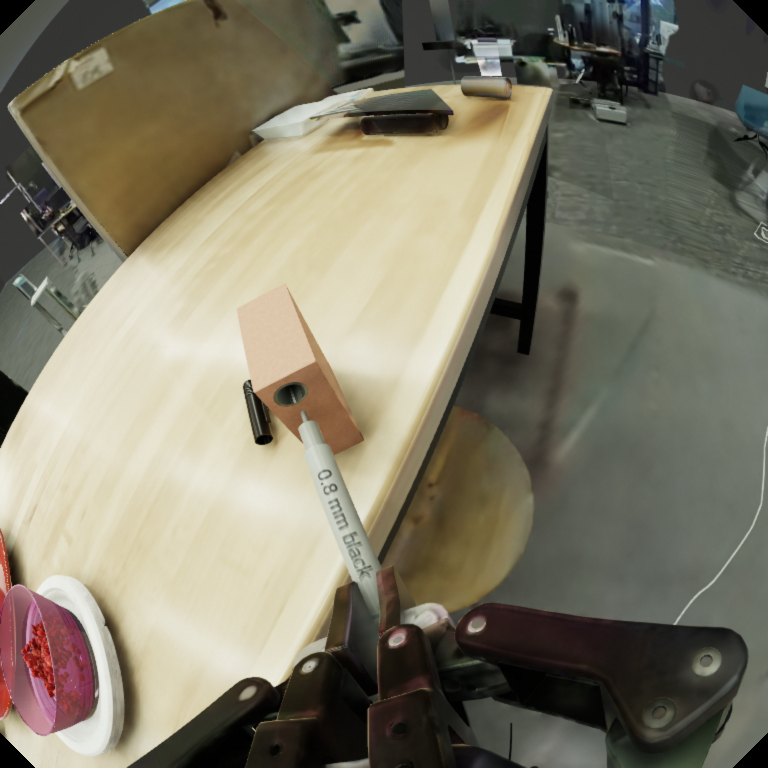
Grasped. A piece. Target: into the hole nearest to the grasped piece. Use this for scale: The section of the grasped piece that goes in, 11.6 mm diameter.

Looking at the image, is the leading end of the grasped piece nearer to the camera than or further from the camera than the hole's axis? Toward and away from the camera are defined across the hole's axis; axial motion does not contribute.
Further
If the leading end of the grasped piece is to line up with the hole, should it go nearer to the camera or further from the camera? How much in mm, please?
Nearer, 9 mm
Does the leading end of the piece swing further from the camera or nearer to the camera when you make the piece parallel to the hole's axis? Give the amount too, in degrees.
Further, 4.2°
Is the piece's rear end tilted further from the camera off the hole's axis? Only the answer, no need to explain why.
Yes
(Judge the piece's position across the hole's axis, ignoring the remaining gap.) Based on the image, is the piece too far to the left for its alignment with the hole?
No
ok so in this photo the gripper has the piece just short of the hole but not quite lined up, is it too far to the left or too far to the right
too far to the right
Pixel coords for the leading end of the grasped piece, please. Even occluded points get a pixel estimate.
x=302, y=411
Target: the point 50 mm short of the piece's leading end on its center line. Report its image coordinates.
x=342, y=515
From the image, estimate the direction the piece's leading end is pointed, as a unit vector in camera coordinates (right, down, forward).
[-0.40, -0.76, 0.51]
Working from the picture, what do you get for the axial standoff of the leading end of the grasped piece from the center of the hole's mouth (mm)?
3 mm
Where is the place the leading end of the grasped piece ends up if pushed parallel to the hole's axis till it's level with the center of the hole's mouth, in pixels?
x=300, y=405
